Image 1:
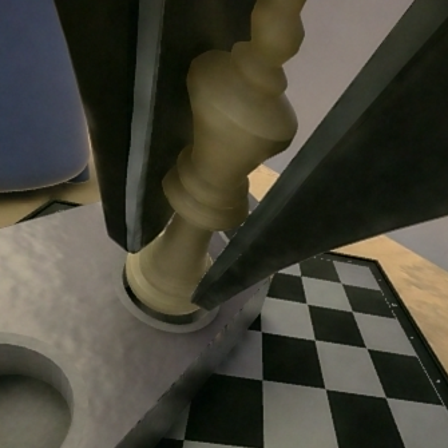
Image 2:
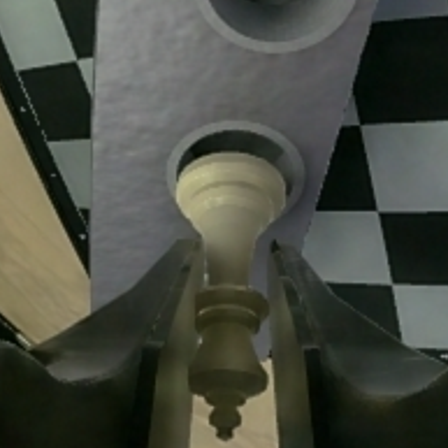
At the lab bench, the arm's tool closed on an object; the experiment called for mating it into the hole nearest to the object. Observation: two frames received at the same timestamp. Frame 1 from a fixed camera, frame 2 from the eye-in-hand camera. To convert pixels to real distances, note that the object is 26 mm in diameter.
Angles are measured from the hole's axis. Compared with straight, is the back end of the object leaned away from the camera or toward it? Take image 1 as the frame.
Toward the camera
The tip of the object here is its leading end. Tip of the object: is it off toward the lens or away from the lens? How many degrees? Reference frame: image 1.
Away from the lens, 10°
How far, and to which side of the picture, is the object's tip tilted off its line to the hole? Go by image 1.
2° to the right
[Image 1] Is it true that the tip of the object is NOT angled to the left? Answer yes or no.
yes
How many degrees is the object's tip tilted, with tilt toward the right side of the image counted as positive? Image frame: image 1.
2°
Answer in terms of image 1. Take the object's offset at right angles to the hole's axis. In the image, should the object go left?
No
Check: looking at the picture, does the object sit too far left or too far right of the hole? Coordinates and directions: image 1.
Too far left
